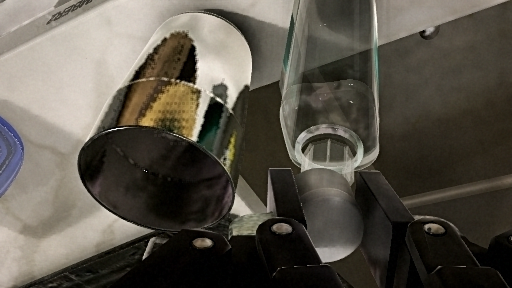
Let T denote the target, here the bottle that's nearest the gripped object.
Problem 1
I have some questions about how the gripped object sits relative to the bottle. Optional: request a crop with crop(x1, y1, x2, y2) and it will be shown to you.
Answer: crop(240, 90, 420, 270)
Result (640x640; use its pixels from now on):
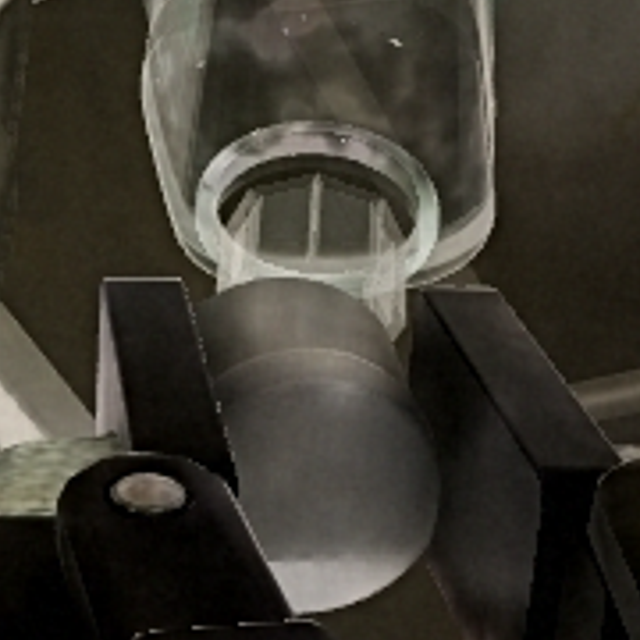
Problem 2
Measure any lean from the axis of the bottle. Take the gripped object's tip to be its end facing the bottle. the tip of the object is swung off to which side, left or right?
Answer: left
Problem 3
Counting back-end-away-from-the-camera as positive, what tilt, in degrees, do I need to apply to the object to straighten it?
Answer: 20 degrees
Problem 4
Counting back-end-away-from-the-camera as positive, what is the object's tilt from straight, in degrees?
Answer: -20 degrees
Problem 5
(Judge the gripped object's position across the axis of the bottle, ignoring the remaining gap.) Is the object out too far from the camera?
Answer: No
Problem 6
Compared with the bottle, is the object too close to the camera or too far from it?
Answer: Too close
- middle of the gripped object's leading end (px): [273, 386]
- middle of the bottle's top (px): [308, 319]
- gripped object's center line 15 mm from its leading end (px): [301, 478]
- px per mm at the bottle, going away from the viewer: 6.9
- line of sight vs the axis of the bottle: 49°
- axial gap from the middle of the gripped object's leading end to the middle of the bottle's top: 10.0 mm
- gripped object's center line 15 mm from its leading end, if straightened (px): [262, 521]
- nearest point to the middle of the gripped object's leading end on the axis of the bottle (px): [303, 401]
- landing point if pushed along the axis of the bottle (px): [280, 304]
